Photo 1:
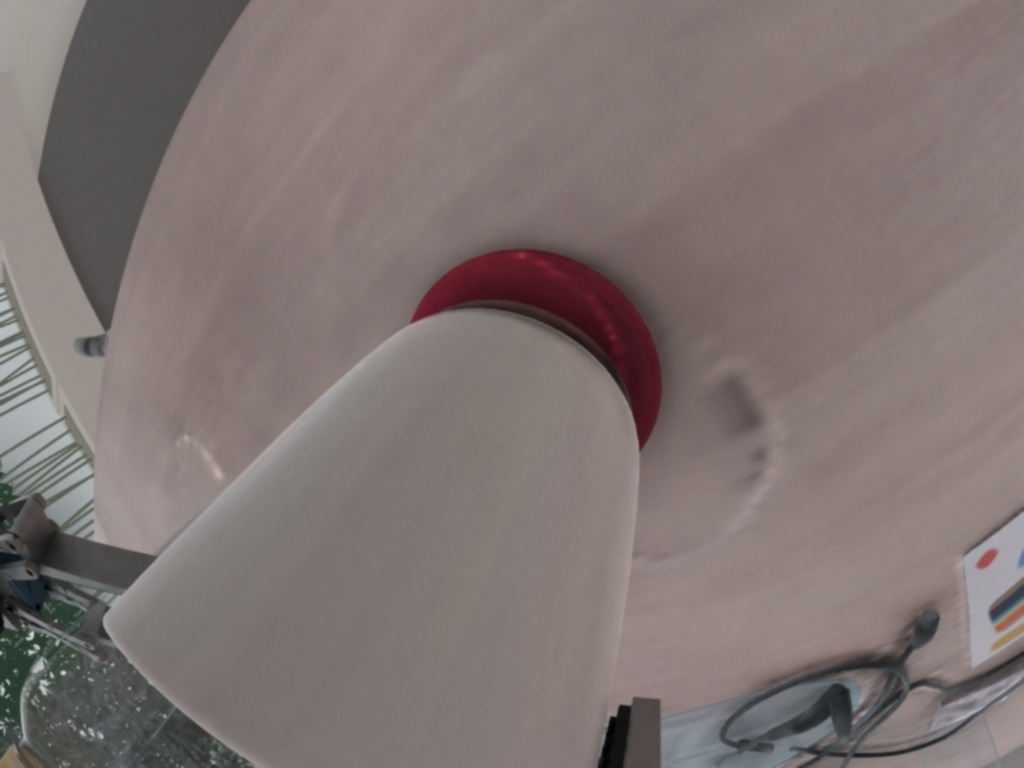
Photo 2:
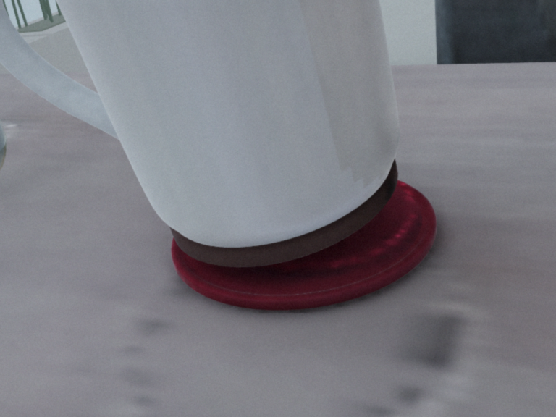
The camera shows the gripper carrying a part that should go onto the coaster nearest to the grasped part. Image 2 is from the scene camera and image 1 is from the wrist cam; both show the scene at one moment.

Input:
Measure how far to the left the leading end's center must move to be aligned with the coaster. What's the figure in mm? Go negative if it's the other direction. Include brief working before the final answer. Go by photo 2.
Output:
Leading end at (283, 196), coaster at (301, 223)
Gap along the axis ≈ 10.6 mm
Pushed straight on, it lands at (287, 225)
Its miss has a component of 13.6 px to the left
Scale that way ≈ 2.99 px/mm
Offset = 13.6 / 2.99 = 4.5 mm
So: -4.5
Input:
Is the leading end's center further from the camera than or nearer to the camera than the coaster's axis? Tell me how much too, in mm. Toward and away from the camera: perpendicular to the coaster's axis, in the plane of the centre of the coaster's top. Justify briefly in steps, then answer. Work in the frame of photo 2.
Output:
Photo 2: leading end at (283, 196), coaster at (301, 223)
Photo 1: leading end at (509, 413), coaster at (523, 387)
Let g be the gap along the axis, d the offset away from photo 2's camera, and s the offset to the right in photo 2
s ≈ -4.6 mm
In photo 2 it looks 9.2 mm out along the axis: 0.88 g + 0.47 d + 0.01 s = 9.2
In photo 1 it looks 0.6 mm across the axis (right is positive): -1.0 d - 0.08 s = 0.6
Solving: g = 10.6 mm, d = -0.2 mm
So: nearer, 0.2 mm
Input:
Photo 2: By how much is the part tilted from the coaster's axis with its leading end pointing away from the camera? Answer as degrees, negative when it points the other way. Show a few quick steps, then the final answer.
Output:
If it were straight, the part would be seen about 64° from end-on
It's seen about 61° from end-on
Its rear end leans 64 - 61 = 3° nearer to the camera, so its leading end points further from the camera
So: +3
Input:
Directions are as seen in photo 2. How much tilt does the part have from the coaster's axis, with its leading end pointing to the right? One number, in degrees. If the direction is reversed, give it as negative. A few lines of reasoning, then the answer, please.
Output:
Leading end at (283, 196)
50 mm back along its center line: (237, 53)
If it were straight, that would be at (260, 45)
The difference has a component of 24.0 px to the left
At about 3.42 px/mm, that's 24.0 / 3.42 = 7.0 mm
Its rear end leans asin(7.0 / 50) = 8° that way, so its leading end points to the right
So: +8
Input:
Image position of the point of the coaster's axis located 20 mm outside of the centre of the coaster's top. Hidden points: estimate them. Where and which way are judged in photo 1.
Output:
(505, 416)
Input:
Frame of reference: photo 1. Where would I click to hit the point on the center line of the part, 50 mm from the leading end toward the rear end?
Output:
(445, 539)
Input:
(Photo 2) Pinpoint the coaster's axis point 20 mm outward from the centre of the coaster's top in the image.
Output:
(293, 168)
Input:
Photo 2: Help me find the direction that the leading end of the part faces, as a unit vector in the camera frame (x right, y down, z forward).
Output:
[0.27, 0.83, 0.49]
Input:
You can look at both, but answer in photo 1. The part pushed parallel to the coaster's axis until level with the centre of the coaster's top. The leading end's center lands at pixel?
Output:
(518, 398)
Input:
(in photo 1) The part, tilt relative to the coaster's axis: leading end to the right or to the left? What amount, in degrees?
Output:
0 deg
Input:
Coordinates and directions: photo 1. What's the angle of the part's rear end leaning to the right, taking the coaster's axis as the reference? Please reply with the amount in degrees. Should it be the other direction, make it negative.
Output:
0
